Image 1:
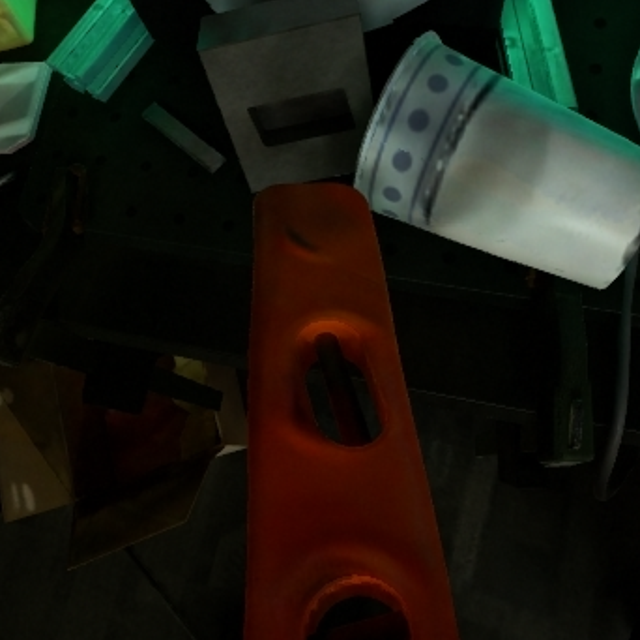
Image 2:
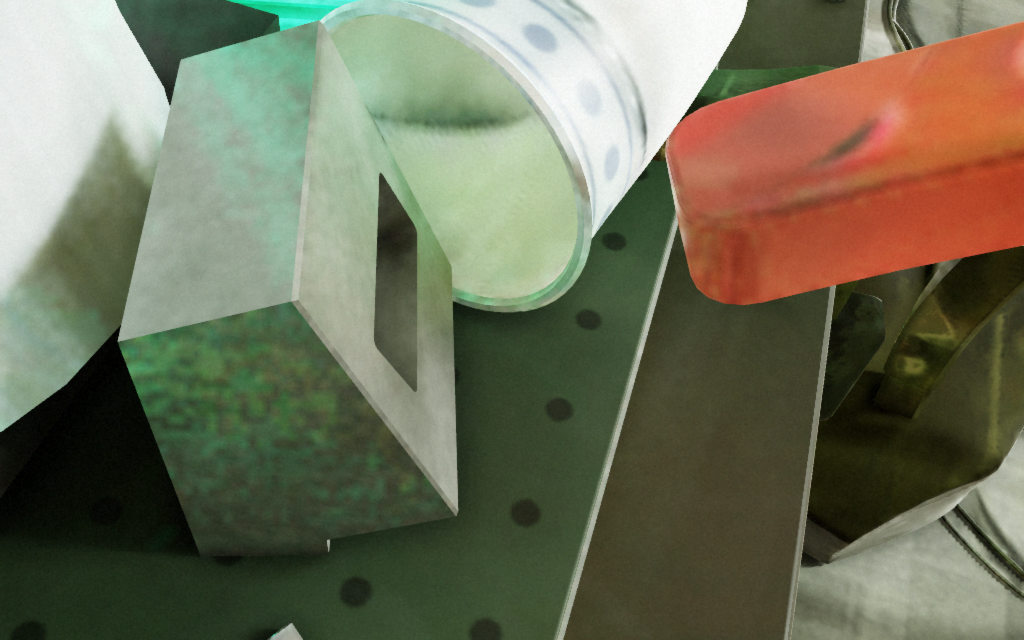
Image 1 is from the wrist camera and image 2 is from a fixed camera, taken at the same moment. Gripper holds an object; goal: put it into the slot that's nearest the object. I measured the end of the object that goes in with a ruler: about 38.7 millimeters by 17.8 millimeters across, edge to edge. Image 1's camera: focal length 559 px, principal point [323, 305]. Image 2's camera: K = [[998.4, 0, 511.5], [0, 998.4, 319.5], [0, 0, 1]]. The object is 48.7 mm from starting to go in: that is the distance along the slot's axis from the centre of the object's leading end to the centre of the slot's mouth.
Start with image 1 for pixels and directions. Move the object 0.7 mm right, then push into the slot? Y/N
No. That move goes the wrong way. Turn the object 13 degrees counterclockwise, as seen from its rear end. Move the object 0.7 mm left. Then push it straight in.
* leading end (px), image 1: [311, 201]
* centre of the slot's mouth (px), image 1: [302, 118]
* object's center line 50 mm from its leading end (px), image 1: [322, 318]
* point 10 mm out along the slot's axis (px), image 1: [303, 133]
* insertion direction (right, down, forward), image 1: [-0.07, -0.78, 0.62]
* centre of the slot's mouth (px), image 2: [397, 280]
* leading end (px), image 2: [675, 213]
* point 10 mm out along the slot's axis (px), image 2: [452, 267]
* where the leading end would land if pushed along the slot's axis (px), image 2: [398, 278]
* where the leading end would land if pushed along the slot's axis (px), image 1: [304, 118]
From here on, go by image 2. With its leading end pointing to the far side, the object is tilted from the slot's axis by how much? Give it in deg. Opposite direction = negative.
0
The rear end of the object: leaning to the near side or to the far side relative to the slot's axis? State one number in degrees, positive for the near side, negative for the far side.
0
